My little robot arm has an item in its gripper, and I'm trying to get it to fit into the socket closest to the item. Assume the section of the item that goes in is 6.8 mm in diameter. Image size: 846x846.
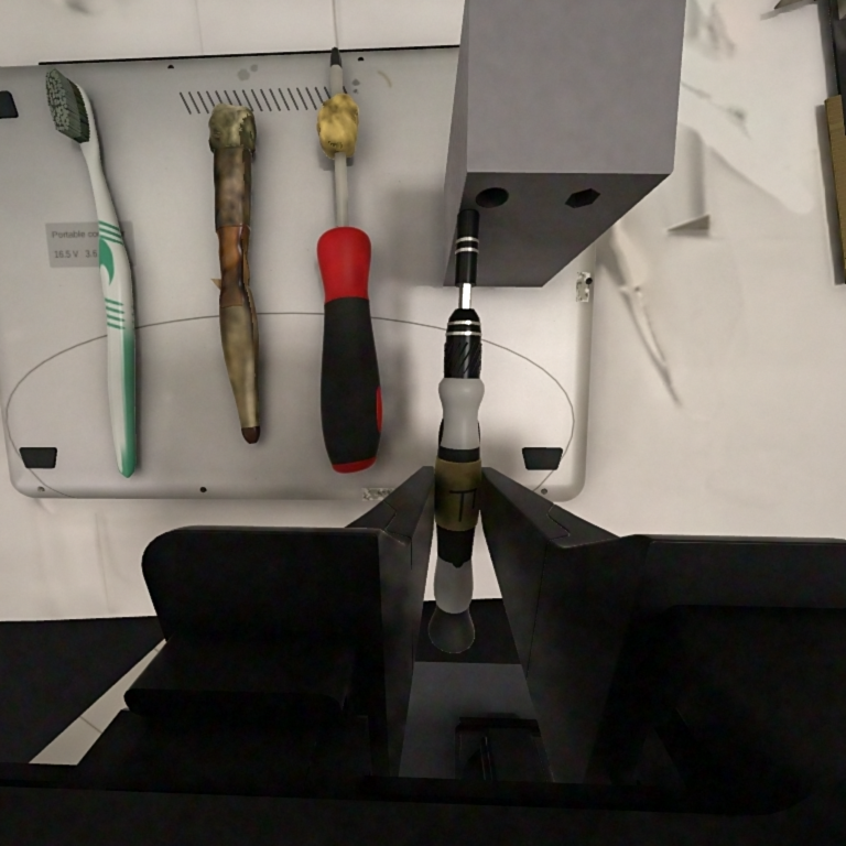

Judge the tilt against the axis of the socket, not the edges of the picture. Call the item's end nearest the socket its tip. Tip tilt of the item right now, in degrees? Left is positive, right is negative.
-2°
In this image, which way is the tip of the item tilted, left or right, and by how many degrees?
Right, 2 degrees
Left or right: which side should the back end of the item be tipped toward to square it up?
Right
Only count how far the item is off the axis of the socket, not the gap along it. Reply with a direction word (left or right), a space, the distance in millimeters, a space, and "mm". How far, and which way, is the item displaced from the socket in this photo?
left 6.4 mm
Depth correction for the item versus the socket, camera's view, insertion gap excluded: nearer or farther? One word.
nearer
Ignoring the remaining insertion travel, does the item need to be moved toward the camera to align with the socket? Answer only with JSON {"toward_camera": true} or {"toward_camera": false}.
{"toward_camera": true}
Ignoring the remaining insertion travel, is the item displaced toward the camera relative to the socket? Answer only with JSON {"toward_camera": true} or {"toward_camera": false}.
{"toward_camera": false}
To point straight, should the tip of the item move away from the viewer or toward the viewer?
away
